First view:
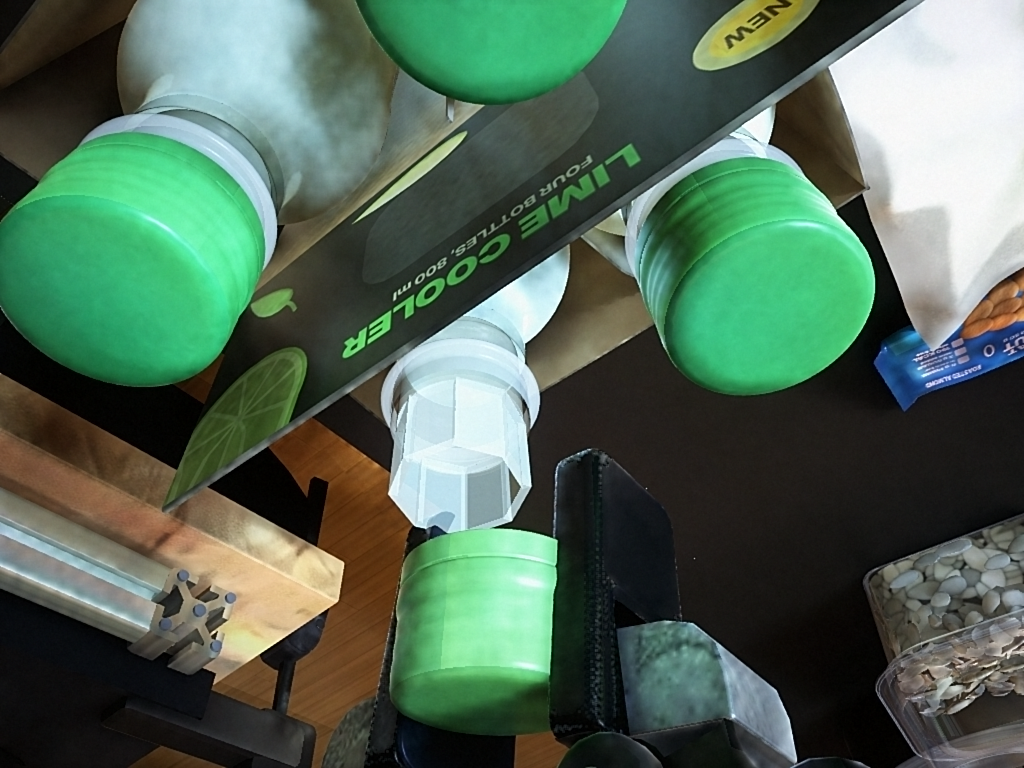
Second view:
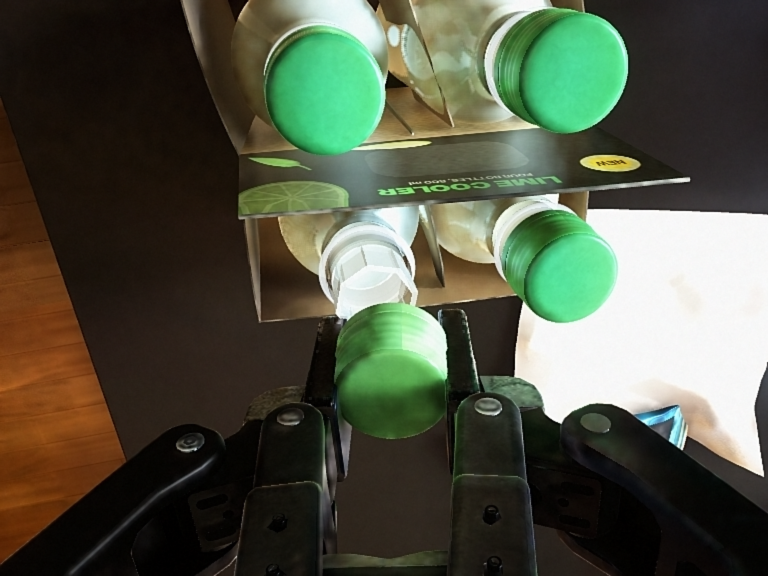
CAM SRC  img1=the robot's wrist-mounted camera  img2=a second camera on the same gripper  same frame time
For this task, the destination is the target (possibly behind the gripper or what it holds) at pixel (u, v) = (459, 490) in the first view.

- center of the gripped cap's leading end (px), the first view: x=497, y=575
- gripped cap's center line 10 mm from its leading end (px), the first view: x=494, y=648
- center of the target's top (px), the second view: x=377, y=302
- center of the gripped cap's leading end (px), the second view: x=392, y=348
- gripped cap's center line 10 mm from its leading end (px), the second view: x=392, y=375
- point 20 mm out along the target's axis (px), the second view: x=389, y=342
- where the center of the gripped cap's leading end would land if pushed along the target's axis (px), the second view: x=384, y=324
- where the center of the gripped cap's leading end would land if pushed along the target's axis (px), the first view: x=494, y=507

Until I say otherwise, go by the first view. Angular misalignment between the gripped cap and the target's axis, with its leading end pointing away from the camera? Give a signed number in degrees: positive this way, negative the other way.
-10.4

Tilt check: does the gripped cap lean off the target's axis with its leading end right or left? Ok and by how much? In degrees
3.9° right

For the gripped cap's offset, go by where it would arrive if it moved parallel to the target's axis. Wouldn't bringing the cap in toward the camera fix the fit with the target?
Yes

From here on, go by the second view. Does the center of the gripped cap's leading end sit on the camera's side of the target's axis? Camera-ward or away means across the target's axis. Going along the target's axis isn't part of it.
no

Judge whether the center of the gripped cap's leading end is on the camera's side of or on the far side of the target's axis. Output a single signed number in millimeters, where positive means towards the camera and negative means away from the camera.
-6.5

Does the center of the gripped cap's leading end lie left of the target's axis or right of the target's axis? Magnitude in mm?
0.2 mm right
